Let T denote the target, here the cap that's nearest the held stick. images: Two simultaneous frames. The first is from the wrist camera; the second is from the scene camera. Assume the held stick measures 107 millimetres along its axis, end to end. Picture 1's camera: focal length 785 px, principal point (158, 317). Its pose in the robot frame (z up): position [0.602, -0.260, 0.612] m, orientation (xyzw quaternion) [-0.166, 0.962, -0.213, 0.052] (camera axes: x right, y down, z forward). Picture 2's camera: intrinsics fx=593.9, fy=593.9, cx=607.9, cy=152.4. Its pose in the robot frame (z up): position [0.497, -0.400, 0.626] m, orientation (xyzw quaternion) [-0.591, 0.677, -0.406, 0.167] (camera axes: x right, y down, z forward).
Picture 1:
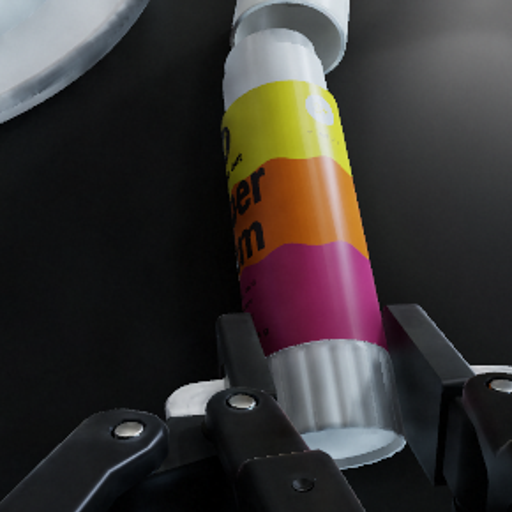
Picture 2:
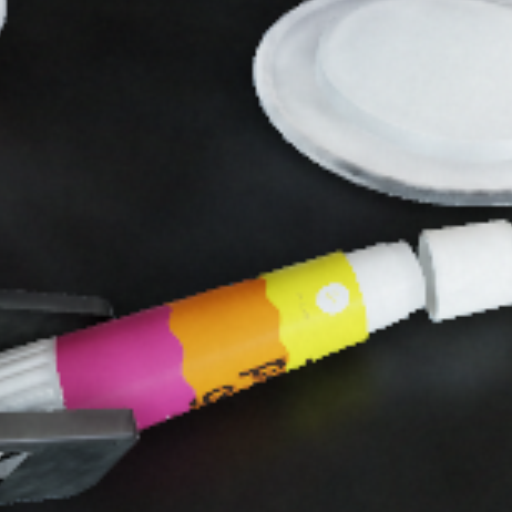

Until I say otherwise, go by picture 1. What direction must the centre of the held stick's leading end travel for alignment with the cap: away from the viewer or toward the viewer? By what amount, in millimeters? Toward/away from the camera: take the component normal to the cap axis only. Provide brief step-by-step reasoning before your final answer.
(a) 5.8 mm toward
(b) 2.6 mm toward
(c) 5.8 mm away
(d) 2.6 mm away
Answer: Picture 1: leading end at (269, 62), cap at (287, 44)
Picture 2: leading end at (411, 274), cap at (427, 276)
Let g be the gap along the axis, d the offset away from picture 1's camera, and s the offset to the right in picture 1
s ≈ -3.9 mm
In picture 1 it looks 4.9 mm out along the axis: 0.71 g + 0.7 d + 0.01 s = 4.9
In picture 2 it looks 5.1 mm out along the axis: 0.99 g + 0.14 d - 0.1 s = 5.1
Solving: g = 4.4 mm, d = 2.6 mm
Final answer: b

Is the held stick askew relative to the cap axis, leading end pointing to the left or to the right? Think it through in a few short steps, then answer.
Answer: Leading end at (269, 62)
50 mm back along its center line: (294, 218)
If it were straight, that would be at (245, 221)
The difference has a component of 48.3 px to the right
At about 4.23 px/mm, that's 48.3 / 4.23 = 11.4 mm
Its rear end leans asin(11.4 / 50) = 13° that way, so its leading end points to the left
Final answer: Left

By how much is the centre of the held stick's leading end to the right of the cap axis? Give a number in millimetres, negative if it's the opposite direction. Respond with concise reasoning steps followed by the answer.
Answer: Leading end at (269, 62), cap at (287, 44)
Gap along the axis ≈ 4.4 mm
Pushed straight in, it lands at (271, 50)
Its miss has a component of 14.9 px to the left
Scale that way ≈ 3.78 px/mm
Offset = 14.9 / 3.78 = 3.9 mm
Final answer: -3.9

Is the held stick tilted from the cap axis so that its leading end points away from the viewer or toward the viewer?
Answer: Away
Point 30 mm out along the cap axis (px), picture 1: (274, 134)
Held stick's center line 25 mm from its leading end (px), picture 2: (336, 300)
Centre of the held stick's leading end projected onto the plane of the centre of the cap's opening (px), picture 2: (424, 271)
